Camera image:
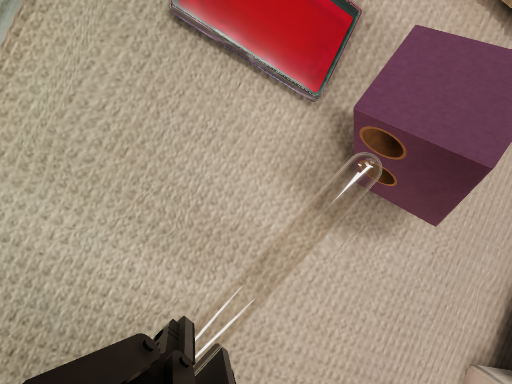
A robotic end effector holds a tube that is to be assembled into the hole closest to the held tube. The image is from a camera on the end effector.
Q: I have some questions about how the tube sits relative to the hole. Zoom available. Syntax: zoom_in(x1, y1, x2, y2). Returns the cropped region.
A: zoom_in(260, 100, 430, 270)
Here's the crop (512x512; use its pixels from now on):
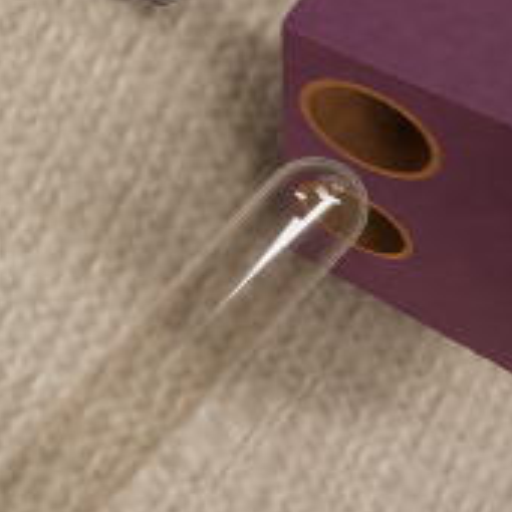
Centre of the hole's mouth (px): [367, 131]
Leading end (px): [346, 173]
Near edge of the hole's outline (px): [386, 103]
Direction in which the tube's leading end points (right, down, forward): [0.70, -0.71, 0.09]
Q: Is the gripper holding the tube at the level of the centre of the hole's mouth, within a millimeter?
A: No
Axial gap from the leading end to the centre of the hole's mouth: 6 mm
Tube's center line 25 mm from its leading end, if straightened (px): [273, 274]
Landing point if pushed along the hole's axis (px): [365, 147]
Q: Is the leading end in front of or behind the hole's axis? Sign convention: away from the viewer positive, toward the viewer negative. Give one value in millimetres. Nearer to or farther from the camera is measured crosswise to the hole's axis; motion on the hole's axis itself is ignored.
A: 6
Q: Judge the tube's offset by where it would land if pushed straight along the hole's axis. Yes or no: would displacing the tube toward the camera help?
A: Yes
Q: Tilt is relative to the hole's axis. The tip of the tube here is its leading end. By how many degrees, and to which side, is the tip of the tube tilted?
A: 7° to the right
